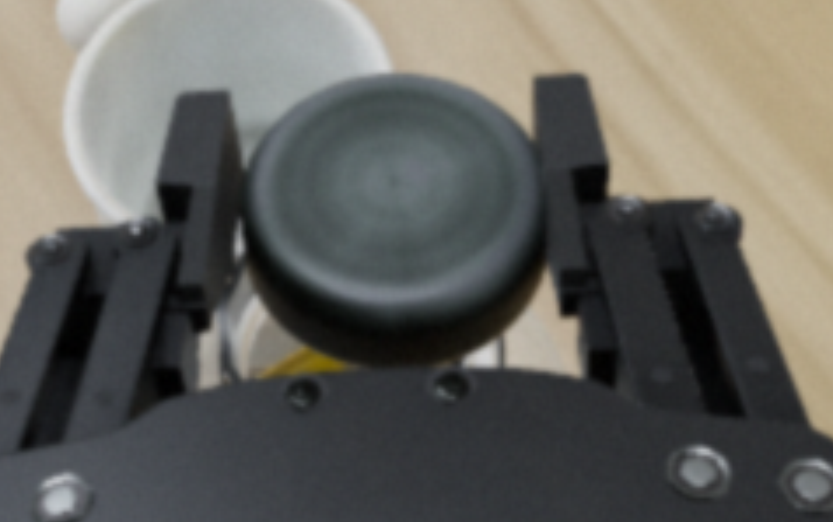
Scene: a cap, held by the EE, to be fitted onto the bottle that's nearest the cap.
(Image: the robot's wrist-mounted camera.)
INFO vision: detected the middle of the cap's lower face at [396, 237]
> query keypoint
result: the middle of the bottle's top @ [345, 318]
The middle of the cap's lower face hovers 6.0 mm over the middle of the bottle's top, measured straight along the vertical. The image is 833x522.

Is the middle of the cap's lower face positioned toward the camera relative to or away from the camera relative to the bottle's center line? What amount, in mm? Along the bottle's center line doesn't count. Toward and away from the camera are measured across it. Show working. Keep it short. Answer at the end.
Bottom at [396, 237], bottle at [345, 318]
Gap along the axis ≈ 6.0 mm
Pushed straight on, it lands at [397, 254]
Its miss has a component of 59.1 px away from the camera
Scale that way ≈ 6.7 px/mm
Offset = 59.1 / 6.7 = 8.8 mm
Final answer: Away, 8.8 mm
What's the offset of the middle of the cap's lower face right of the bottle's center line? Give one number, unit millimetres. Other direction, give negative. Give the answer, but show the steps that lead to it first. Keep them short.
Bottom at [396, 237], bottle at [345, 318]
Gap along the axis ≈ 6.0 mm
Pushed straight on, it lands at [397, 254]
Its miss has a component of 57.0 px right
Scale that way ≈ 7.2 px/mm
Offset = 57.0 / 7.2 = 7.9 mm
Final answer: 7.9
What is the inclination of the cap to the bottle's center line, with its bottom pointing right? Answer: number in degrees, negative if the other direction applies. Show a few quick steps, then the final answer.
Bottom at [396, 237]
10 mm back along its center line: [395, 194]
If it were straight, that would be at [395, 205]
The difference has a component of 1.5 px right
At about 7.69 px/mm, that's 1.5 / 7.69 = 0.2 mm
Its back end leans asin(0.2 / 10) = 1° that way, so its bottom points left
Final answer: -1
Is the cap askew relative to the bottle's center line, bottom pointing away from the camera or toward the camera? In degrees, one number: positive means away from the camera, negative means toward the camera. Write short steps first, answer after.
If it were straight, the cap would be seen about 24° from end-on
It's seen about 34° from end-on
Its back end leans 34 - 24 = 10° away from the camera, so its bottom points toward the camera
Final answer: -10
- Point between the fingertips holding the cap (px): [384, 137]
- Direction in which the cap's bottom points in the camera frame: [0.02, 0.59, 0.81]
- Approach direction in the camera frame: [0.02, 0.44, 0.90]
